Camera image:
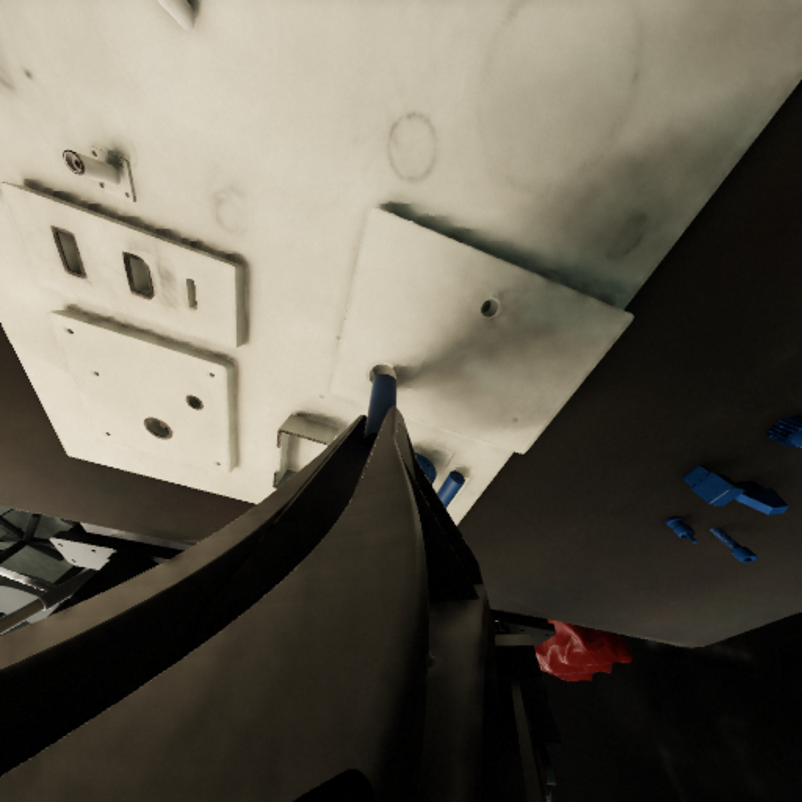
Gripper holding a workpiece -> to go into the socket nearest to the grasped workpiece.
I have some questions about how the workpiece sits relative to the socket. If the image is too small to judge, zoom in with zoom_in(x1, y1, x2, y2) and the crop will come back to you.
zoom_in(290, 320, 450, 480)
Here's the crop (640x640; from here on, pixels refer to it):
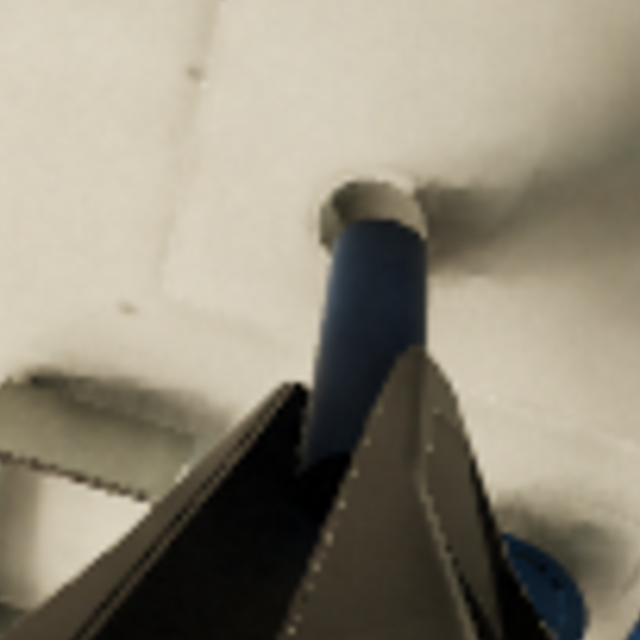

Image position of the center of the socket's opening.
(371, 229)

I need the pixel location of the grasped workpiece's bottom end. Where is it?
(380, 256)

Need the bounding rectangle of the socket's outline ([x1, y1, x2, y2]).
[318, 178, 424, 277]

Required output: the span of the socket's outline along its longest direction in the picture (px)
107 px

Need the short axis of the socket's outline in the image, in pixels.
97 px

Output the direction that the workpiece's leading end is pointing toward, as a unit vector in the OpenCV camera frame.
[0.00, -0.64, 0.77]

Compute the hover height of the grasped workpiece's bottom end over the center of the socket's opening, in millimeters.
5.2 mm

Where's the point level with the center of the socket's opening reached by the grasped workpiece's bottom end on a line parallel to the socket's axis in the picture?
(384, 243)

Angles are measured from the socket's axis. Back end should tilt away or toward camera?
toward

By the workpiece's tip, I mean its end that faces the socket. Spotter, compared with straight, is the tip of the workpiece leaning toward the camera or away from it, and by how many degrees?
Toward the camera, 9°

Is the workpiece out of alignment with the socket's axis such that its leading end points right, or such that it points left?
left
